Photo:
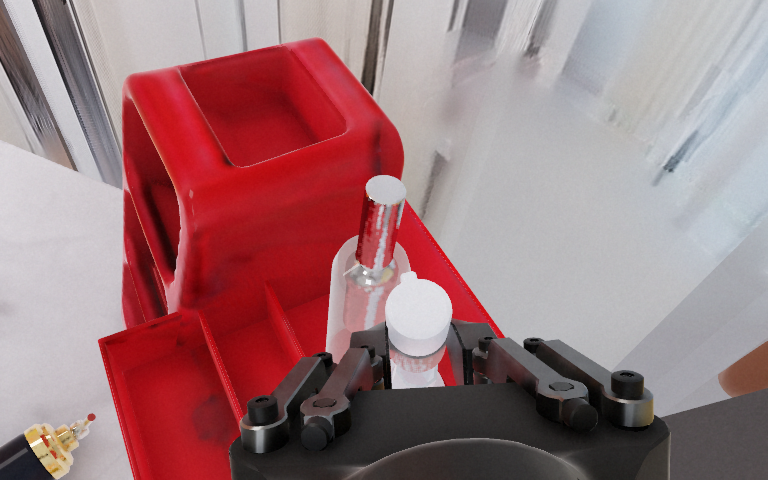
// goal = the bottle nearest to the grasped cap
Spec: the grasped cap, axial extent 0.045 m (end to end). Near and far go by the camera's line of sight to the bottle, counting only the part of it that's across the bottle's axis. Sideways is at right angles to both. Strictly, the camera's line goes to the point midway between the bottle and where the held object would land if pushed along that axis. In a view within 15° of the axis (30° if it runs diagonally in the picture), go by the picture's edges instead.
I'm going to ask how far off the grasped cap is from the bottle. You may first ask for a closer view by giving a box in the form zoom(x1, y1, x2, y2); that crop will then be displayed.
zoom(340, 240, 510, 410)
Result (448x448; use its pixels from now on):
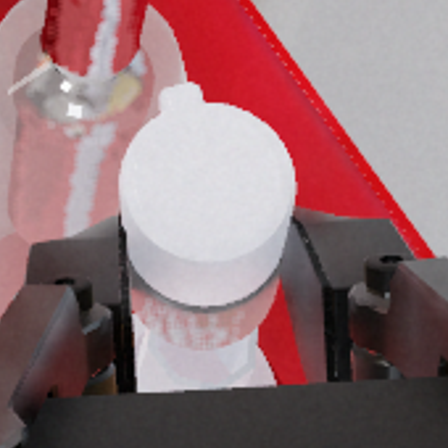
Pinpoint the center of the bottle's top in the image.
(203, 337)
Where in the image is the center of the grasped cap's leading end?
(200, 274)
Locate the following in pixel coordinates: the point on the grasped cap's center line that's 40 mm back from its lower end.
(206, 191)
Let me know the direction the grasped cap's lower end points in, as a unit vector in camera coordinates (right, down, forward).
[0.03, 0.46, 0.89]
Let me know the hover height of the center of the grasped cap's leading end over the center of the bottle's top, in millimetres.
21.2 mm
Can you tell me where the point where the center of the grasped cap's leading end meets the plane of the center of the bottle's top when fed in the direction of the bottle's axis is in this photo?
(180, 332)
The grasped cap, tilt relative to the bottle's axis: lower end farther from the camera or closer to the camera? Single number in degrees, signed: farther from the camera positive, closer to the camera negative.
13
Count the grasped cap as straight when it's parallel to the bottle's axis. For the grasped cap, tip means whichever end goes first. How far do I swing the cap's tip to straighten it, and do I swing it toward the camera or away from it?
13°, toward the camera
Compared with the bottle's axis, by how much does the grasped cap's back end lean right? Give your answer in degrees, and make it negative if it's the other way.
-4
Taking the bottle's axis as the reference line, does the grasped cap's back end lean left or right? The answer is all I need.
left
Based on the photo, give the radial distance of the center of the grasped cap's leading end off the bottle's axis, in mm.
4.0 mm
